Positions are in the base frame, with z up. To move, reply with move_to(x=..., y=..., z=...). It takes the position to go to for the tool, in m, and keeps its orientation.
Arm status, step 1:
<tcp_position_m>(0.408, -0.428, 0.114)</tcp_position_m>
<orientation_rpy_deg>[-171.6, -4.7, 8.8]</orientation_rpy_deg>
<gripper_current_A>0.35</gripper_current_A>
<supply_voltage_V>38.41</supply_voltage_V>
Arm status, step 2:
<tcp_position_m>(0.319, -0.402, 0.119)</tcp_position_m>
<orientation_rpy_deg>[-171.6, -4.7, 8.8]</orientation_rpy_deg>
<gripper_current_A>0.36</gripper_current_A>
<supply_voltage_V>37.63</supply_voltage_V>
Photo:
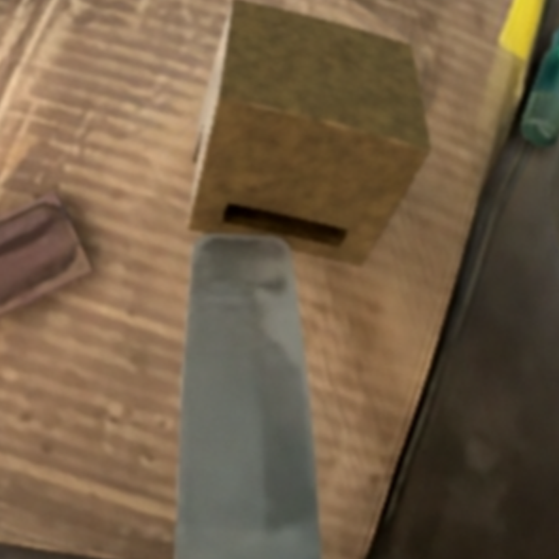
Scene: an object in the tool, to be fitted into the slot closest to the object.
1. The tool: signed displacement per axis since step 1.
(-0.089, 0.026, 0.005)
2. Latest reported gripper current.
0.36 A
